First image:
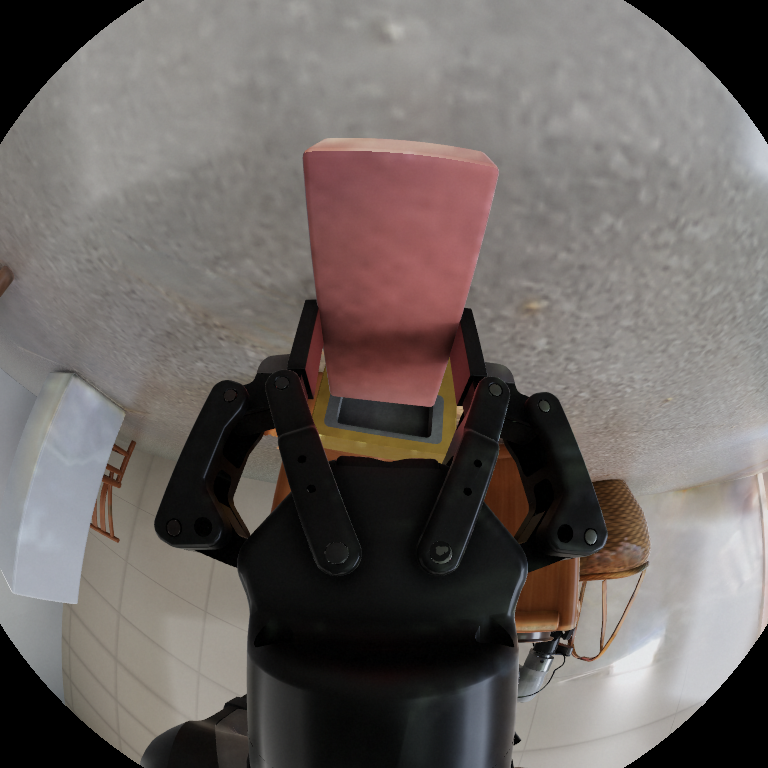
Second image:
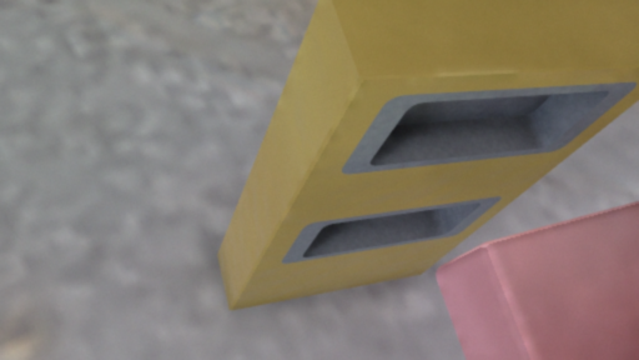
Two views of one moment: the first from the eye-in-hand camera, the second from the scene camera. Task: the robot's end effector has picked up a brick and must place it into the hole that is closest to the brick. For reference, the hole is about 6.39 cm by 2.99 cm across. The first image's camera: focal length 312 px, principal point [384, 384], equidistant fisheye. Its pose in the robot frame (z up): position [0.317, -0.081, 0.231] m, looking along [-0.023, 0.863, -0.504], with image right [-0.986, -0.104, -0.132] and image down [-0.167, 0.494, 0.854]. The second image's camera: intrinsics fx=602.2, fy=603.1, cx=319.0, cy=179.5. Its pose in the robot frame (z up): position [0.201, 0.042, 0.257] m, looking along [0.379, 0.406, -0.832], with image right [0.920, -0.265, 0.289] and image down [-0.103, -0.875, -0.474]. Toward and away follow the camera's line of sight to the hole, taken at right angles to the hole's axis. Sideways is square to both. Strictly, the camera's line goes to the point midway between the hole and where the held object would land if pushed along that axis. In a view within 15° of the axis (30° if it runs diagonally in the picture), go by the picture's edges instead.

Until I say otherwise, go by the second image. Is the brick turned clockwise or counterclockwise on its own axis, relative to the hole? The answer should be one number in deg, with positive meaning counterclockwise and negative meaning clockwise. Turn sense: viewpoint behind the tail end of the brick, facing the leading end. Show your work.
Across its leading end, its midline runs from [454, 256] to [630, 208]
Matched to the hole, that would run from [456, 255] to [628, 208]
So it's rolled about 1° counterclockwise
Answer: 1
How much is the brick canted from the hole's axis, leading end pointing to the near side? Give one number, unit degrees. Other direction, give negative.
7
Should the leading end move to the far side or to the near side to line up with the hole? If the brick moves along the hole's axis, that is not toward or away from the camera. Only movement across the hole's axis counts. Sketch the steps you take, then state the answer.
The second image: leading end at [548, 230], hole at [489, 128]
The first image: leading end at [383, 385], hole at [386, 410]
Let g be the gap along the axis, d the offset away from the second image's camera, and s the offset to the right in the second image
s ≈ 2.9 mm
In the second image it looks 30.0 mm out along the axis: 0.92 g + 0.39 d = 30.0
In the first image it looks -5.2 mm across the axis (right is positive): -0.75 d - 0.66 s = -5.2
Solving: g = 30.8 mm, d = 4.4 mm
Answer: near side
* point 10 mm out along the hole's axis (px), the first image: [388, 404]
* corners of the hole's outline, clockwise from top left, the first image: [343, 383], [433, 398], [431, 438], [335, 422]
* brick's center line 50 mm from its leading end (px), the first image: [388, 321]
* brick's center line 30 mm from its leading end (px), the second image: [599, 345]
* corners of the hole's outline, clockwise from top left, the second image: [411, 103], [614, 90], [547, 147], [366, 166]
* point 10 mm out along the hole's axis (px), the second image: [504, 160]
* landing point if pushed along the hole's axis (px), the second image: [502, 129]
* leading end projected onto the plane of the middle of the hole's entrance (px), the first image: [379, 407]
